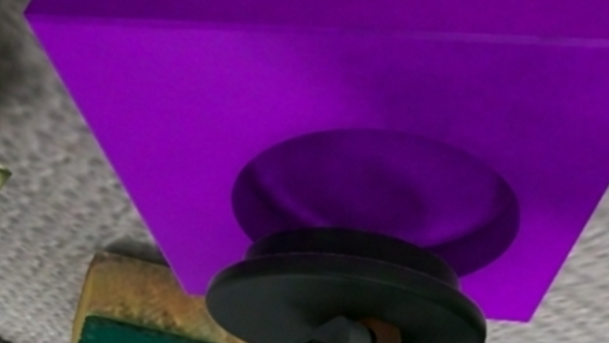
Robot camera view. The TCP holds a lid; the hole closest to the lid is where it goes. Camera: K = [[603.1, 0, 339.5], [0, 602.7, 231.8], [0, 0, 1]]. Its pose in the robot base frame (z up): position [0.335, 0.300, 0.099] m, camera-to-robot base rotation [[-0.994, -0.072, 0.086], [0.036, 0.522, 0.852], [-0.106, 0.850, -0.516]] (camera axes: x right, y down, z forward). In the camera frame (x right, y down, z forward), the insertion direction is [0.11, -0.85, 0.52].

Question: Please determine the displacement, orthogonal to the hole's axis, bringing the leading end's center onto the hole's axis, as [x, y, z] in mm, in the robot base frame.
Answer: [-4.1, -7.4, 0.0]
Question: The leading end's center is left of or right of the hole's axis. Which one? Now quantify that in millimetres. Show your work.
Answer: Leading end at (350, 278), hole at (372, 223)
Gap along the axis ≈ 10.3 mm
Pushed straight in, it lands at (354, 239)
Its miss has a component of 16.3 px left
Scale that way ≈ 4.44 px/mm
Offset = 16.3 / 4.44 = 3.7 mm
So: left, 3.7 mm
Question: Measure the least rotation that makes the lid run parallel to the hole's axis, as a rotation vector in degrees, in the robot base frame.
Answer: [3, -2, 0]
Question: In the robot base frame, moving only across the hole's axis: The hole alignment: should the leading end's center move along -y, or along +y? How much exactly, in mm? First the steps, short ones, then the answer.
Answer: Move right ≈ 3.7 mm, along [-1.00, 0.06, 0.00]
Move farther from the camera ≈ -7.6 mm, along [0.06, 1.00, 0.00]
y: 3.7 × 0.06 + -7.6 × 1.0 = -7.4 mm
So: -y, 7.4 mm
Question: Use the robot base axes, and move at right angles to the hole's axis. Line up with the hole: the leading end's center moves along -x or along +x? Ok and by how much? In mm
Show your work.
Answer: Move right ≈ 3.7 mm, along [-1.00, 0.06, 0.00]
Move farther from the camera ≈ -7.6 mm, along [0.06, 1.00, 0.00]
x: 3.7 × -1.0 + -7.6 × 0.06 = -4.2 mm
So: -x, 4.2 mm
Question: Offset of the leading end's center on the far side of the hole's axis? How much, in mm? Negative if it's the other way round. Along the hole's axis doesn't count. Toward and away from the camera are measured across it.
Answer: 7.6
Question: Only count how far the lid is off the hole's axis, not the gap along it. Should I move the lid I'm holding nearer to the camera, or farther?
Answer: I should move it nearer.
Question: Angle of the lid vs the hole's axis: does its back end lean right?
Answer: no
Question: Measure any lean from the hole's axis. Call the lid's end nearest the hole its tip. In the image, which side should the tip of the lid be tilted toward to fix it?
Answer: Left
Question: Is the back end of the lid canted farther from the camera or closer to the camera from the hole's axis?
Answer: farther
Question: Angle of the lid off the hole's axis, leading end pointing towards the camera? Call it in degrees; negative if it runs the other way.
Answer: 3
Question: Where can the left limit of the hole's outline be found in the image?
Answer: (232, 209)
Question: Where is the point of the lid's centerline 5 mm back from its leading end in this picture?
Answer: (347, 299)
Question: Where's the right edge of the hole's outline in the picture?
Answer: (515, 237)
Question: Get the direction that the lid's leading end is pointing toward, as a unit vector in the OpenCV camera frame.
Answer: [0.13, -0.88, 0.46]
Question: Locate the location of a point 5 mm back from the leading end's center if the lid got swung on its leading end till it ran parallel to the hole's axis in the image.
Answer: (348, 299)
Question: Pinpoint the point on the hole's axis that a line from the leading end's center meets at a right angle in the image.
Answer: (368, 264)
